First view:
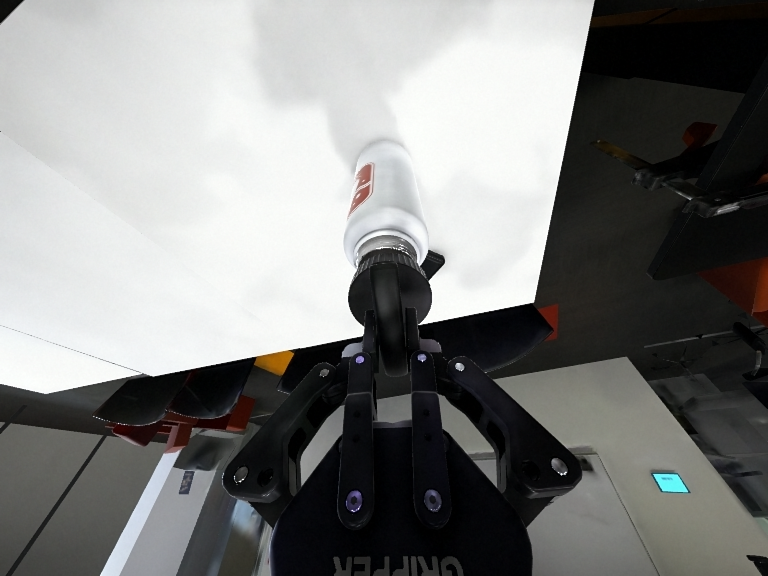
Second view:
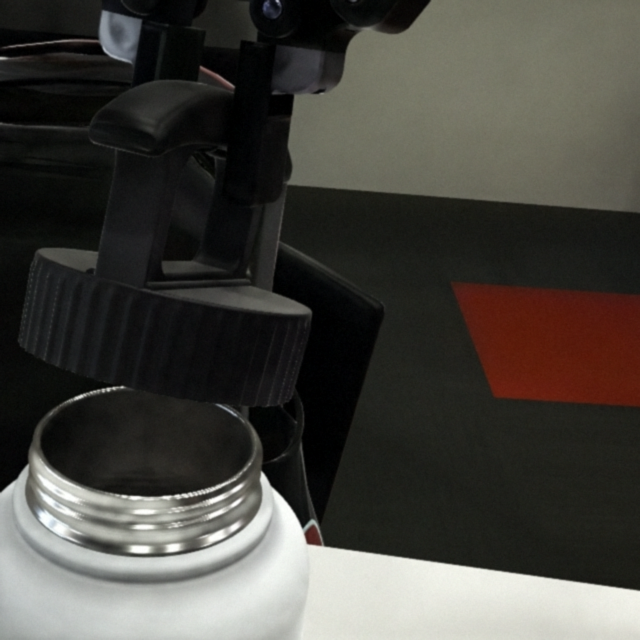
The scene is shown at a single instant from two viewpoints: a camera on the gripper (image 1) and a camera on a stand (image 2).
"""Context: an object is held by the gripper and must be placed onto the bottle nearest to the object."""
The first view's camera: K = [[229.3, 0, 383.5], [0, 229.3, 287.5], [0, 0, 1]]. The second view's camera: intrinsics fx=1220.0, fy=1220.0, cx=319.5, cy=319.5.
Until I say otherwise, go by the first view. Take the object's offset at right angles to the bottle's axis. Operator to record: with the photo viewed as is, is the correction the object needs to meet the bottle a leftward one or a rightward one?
Leftward
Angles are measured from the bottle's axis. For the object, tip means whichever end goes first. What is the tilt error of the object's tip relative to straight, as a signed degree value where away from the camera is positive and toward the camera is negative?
+20°
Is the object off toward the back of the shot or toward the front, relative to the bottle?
Toward the back
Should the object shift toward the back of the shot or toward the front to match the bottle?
Toward the front
